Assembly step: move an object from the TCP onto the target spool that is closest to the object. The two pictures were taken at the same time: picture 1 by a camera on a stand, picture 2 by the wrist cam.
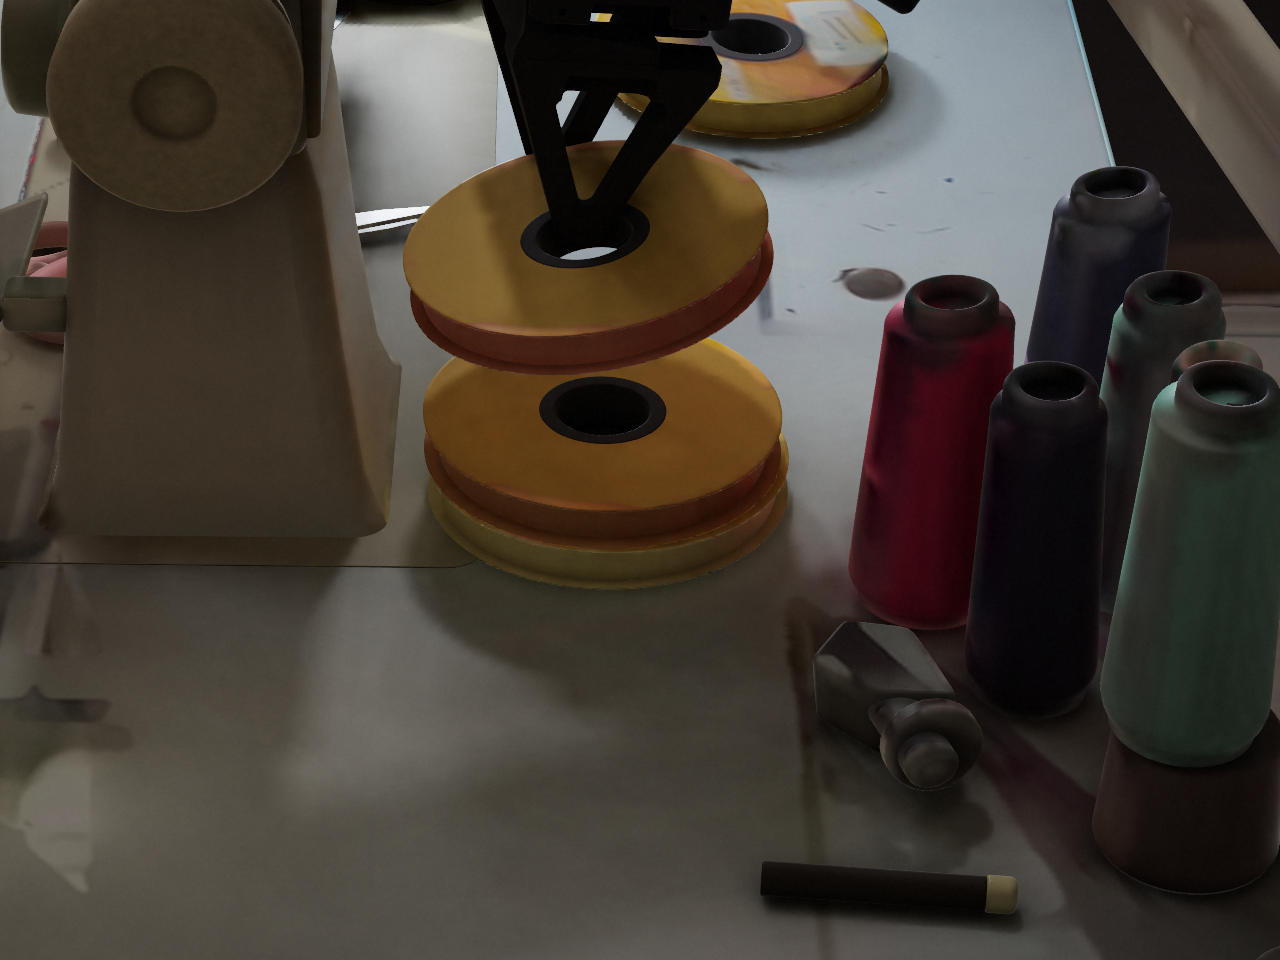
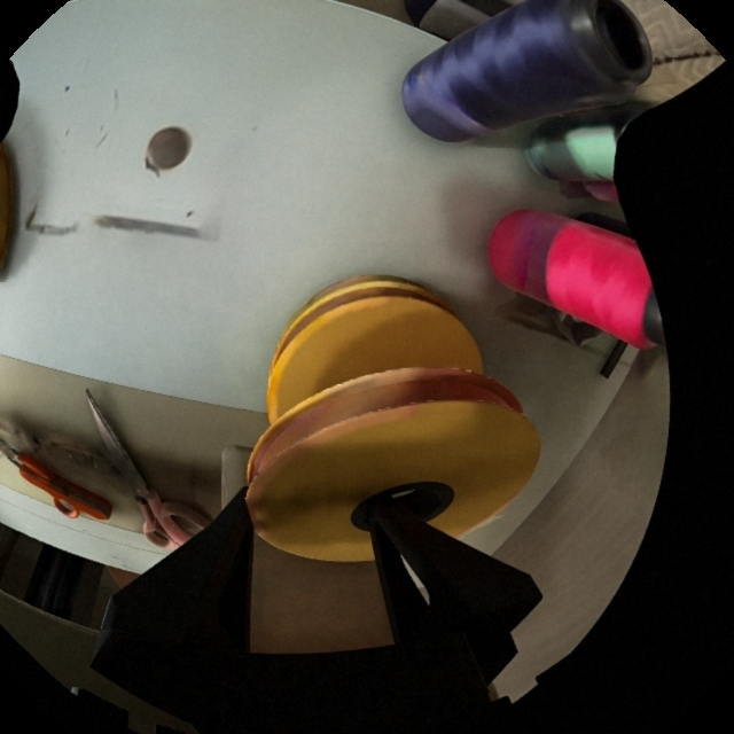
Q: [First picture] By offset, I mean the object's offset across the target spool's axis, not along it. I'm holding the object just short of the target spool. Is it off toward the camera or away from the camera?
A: It's off away from the camera.
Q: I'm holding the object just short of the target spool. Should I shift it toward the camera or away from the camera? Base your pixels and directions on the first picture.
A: I should shift it toward the camera.
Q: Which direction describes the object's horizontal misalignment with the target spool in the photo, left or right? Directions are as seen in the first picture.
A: Left
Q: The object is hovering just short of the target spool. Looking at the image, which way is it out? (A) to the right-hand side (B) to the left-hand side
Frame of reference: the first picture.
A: B
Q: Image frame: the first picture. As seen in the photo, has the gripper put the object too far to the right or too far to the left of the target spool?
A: It has put it too far to the left.
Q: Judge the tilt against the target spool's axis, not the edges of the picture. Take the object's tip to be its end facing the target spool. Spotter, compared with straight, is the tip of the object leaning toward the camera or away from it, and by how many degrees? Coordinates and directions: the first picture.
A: Away from the camera, 1.7°
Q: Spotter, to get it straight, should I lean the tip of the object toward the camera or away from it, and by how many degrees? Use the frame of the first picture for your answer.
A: Toward the camera, 1.7°
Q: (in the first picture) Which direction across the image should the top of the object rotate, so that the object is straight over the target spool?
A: Right
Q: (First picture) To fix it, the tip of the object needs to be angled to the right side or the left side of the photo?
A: It needs to be angled to the left side.
